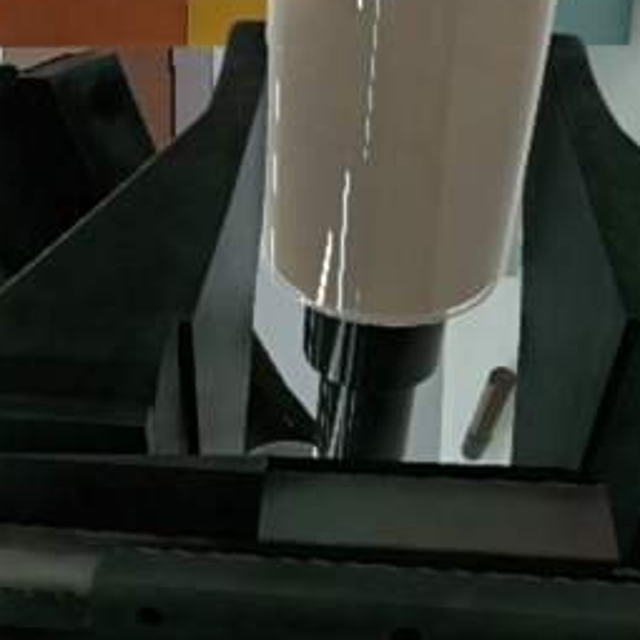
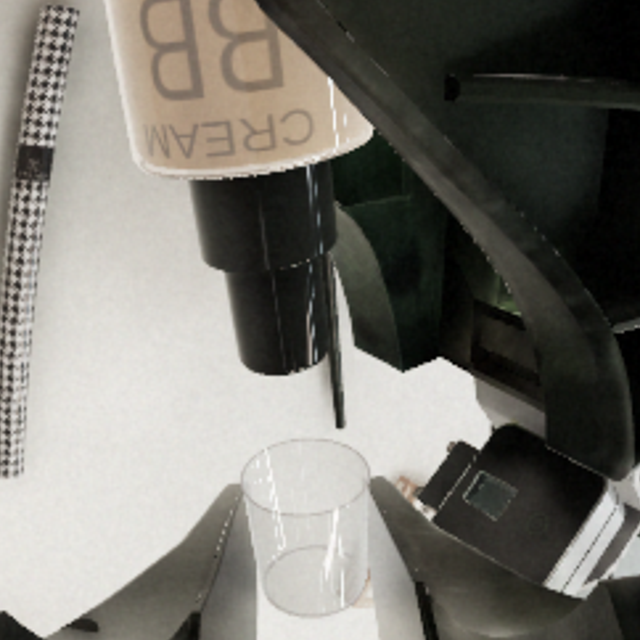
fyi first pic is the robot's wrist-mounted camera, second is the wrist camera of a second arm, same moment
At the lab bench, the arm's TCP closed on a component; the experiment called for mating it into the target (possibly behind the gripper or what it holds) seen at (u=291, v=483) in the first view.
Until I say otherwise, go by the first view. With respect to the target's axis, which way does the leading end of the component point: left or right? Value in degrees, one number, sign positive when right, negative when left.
0.6
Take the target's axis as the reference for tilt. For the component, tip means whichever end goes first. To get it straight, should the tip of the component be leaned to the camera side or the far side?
Lean it 4.1° to the far side.
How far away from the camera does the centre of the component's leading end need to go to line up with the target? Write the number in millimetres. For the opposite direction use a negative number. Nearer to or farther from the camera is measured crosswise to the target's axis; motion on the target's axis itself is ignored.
5.5
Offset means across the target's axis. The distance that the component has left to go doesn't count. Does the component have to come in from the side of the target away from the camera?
No
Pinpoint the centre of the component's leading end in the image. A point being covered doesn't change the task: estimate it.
(360, 448)
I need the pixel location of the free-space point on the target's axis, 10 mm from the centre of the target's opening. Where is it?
(293, 445)
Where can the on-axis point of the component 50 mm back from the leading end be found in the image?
(389, 189)
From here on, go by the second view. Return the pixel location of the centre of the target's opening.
(305, 473)
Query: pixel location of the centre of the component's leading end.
(284, 354)
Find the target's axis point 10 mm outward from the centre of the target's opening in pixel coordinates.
(301, 425)
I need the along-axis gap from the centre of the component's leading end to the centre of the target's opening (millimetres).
16.6 mm
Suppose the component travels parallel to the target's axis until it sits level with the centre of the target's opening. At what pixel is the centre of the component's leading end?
(291, 433)
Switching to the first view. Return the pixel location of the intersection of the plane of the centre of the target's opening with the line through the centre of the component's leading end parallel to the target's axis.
(352, 512)
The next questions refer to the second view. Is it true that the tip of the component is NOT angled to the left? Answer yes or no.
yes
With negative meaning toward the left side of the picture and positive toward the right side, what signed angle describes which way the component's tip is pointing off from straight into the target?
+3.2°
